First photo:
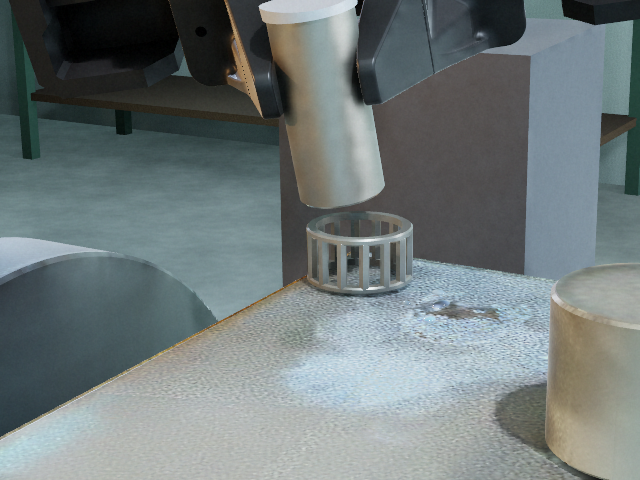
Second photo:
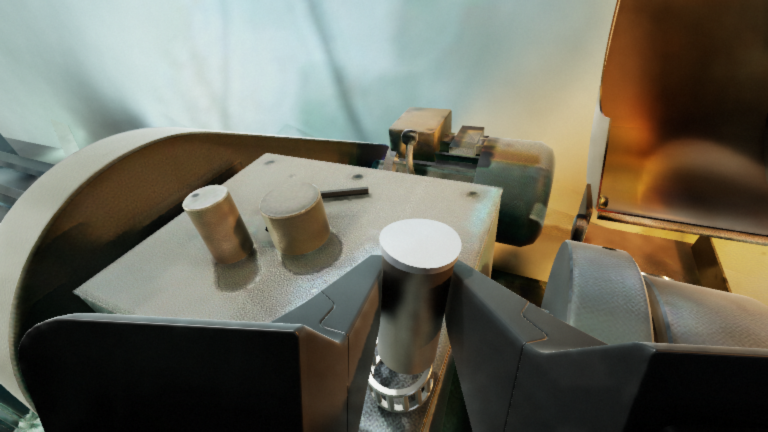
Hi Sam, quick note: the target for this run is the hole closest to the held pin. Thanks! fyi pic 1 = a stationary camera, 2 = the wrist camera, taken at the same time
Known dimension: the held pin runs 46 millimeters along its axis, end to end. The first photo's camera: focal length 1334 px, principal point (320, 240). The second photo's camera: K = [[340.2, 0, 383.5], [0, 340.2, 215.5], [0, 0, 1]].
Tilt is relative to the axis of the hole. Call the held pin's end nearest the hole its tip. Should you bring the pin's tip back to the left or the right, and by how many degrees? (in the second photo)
The right, 9.1°

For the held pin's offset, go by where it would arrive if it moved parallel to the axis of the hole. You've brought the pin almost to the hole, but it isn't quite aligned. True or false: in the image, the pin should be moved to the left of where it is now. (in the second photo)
True

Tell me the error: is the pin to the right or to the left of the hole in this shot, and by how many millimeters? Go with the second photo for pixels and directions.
To the right, 3.9 millimeters

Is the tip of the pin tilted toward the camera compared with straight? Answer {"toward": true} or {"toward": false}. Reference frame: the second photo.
{"toward": true}

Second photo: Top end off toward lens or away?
away

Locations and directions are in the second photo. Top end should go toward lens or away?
toward
